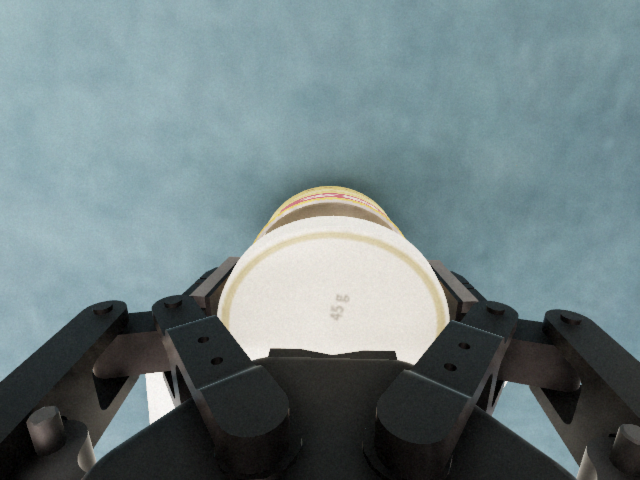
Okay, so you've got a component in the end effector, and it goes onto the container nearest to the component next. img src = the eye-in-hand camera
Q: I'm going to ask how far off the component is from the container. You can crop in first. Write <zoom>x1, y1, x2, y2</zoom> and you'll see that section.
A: <zoom>140, 100, 510, 470</zoom>
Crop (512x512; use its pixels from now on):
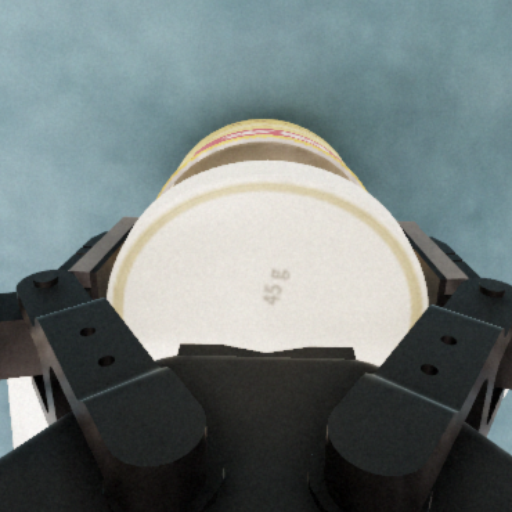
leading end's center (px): [265, 300]
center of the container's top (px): [263, 252]
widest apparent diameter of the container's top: 237 px
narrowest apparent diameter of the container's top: 216 px
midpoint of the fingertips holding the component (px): [266, 243]
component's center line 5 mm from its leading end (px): [265, 313]
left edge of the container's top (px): [144, 255]
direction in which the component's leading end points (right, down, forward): [0.03, -0.41, 0.91]
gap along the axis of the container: 28 mm
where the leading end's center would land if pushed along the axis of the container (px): [264, 255]
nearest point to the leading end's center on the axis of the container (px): [264, 297]
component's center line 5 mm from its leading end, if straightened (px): [266, 310]
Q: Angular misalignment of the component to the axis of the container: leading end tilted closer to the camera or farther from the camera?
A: closer
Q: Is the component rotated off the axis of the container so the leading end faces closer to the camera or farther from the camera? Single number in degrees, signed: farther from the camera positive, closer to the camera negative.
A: -7
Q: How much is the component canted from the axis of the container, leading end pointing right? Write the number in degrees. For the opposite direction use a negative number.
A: +1
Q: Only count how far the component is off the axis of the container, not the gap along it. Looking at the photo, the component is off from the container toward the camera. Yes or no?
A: No
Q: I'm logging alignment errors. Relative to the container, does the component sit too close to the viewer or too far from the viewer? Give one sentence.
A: It sits too far from the viewer.
